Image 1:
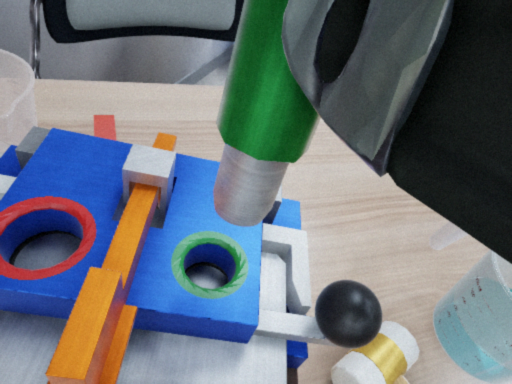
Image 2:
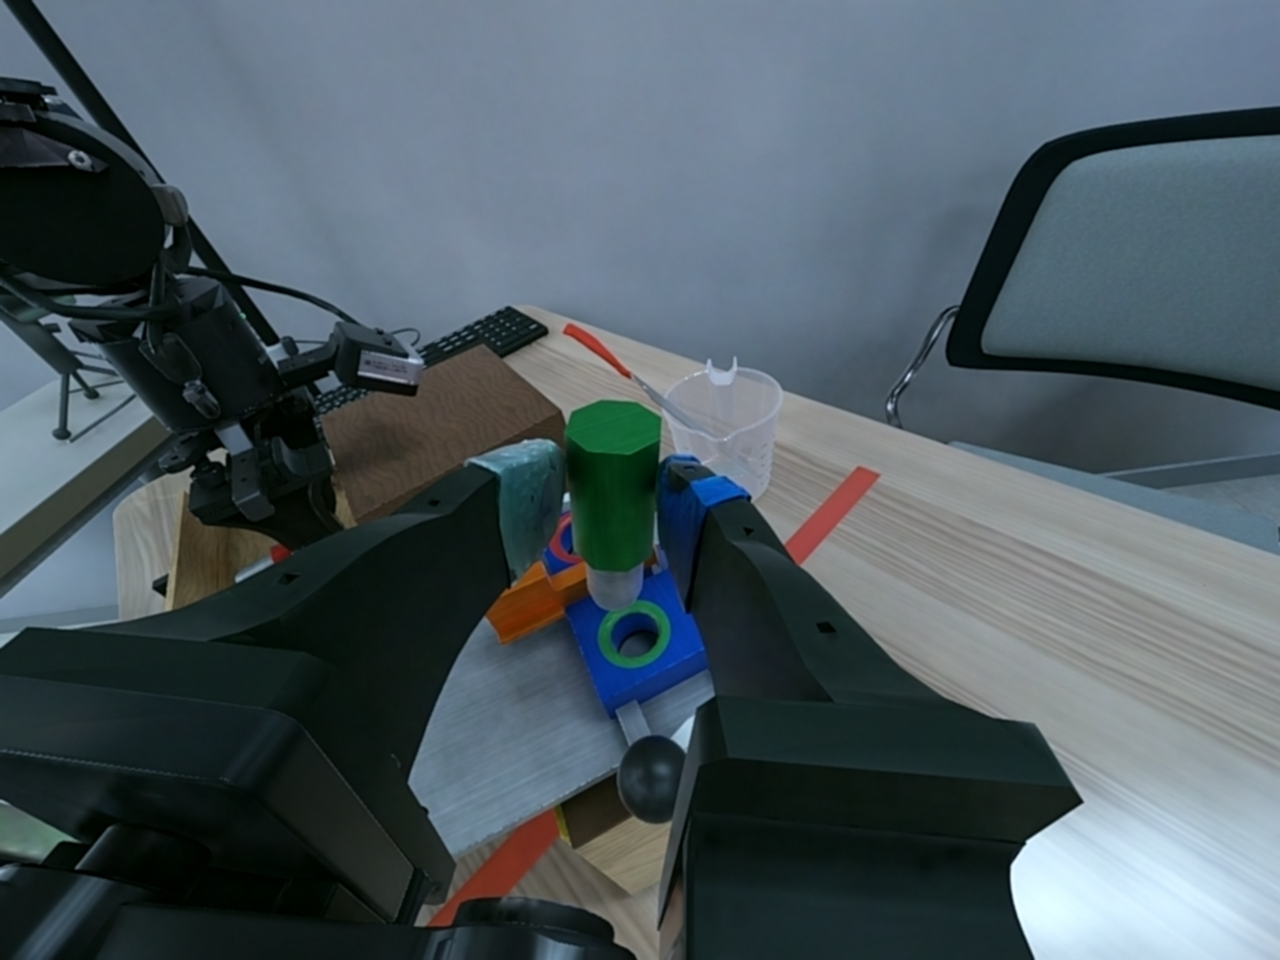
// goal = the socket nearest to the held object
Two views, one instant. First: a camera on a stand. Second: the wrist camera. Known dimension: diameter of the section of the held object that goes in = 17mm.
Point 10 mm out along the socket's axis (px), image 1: (215, 246)
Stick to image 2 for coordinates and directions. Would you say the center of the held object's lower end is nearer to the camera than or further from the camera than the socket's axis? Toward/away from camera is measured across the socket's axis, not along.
Nearer
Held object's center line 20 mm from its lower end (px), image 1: (258, 150)
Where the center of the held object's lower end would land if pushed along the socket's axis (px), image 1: (220, 268)
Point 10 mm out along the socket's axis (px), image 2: (628, 617)
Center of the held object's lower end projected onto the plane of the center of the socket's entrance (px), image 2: (633, 642)
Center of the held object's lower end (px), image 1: (239, 210)
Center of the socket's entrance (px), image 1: (210, 262)
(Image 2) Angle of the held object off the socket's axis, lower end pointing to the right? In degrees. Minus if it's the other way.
-12
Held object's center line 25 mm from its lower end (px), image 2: (614, 538)
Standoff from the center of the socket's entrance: 32.2 mm
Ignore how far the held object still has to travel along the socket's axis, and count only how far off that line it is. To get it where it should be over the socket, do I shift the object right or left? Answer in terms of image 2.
right
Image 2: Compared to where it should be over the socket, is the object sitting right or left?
left
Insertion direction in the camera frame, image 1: [-0.23, 0.66, 0.71]
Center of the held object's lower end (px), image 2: (615, 592)
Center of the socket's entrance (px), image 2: (633, 632)
